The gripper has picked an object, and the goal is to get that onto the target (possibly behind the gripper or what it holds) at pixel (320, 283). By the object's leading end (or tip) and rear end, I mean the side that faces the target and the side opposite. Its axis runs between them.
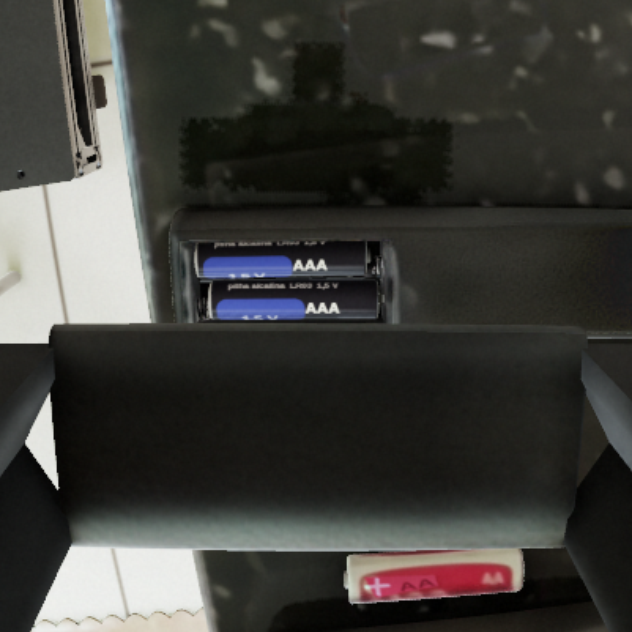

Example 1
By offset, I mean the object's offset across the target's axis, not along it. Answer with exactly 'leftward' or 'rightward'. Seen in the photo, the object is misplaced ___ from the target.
leftward
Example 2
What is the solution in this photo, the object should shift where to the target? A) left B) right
B
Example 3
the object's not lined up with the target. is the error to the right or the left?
to the left
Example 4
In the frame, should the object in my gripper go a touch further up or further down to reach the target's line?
down
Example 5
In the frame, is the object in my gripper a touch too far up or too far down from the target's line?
up
